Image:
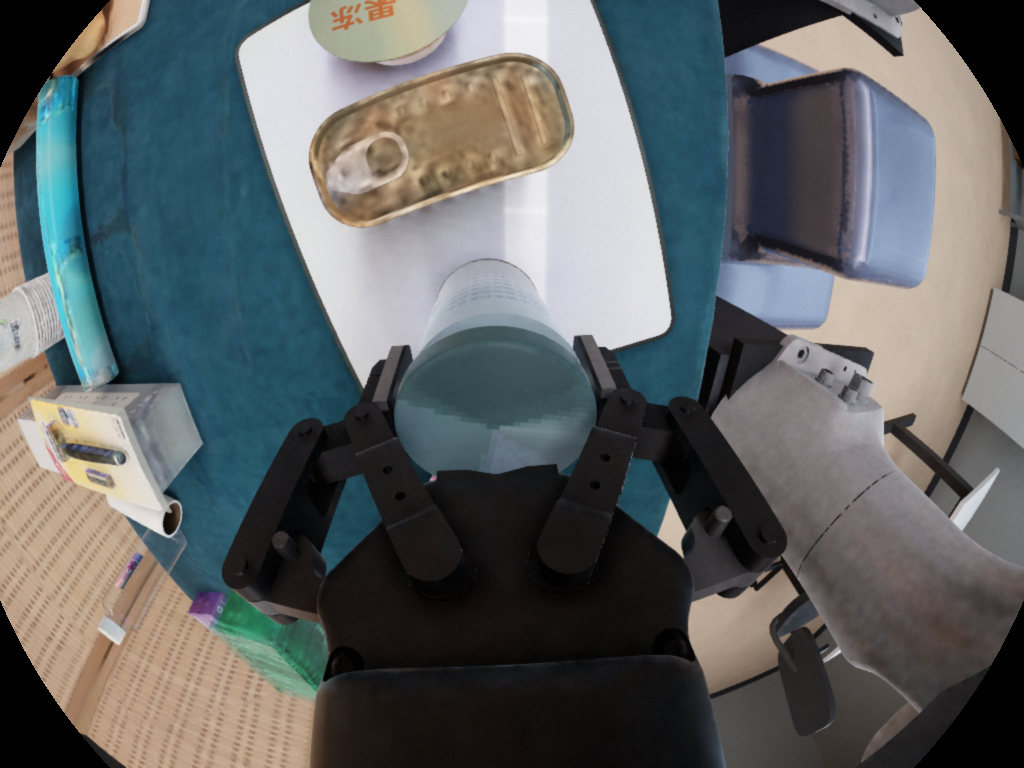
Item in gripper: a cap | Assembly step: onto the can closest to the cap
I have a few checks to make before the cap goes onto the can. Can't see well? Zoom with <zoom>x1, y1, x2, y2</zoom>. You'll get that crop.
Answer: <zoom>340, 220, 630, 510</zoom>
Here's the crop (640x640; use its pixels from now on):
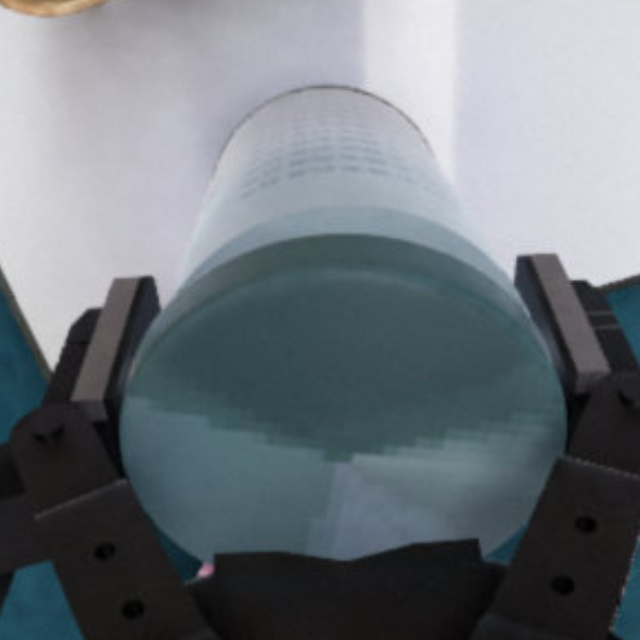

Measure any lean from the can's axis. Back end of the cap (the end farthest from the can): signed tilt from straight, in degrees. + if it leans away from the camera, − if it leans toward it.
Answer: 11°

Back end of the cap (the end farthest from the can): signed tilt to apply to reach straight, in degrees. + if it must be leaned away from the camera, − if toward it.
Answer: -11°

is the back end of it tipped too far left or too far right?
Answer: left

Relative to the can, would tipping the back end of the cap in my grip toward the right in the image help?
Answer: Yes

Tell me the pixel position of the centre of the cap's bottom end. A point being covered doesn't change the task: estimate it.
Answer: (342, 419)

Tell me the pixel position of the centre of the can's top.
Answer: (347, 396)

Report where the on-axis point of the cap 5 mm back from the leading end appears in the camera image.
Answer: (343, 442)

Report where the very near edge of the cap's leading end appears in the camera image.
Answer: (325, 231)

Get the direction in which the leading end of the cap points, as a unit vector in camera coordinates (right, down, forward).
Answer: [-0.06, -0.61, 0.79]

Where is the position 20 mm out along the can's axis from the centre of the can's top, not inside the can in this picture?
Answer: (353, 466)

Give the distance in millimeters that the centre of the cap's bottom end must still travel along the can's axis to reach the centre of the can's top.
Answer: 8.0 mm

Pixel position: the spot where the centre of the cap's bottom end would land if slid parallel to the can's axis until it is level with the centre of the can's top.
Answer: (340, 394)

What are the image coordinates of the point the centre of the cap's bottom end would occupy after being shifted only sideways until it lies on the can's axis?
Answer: (349, 422)
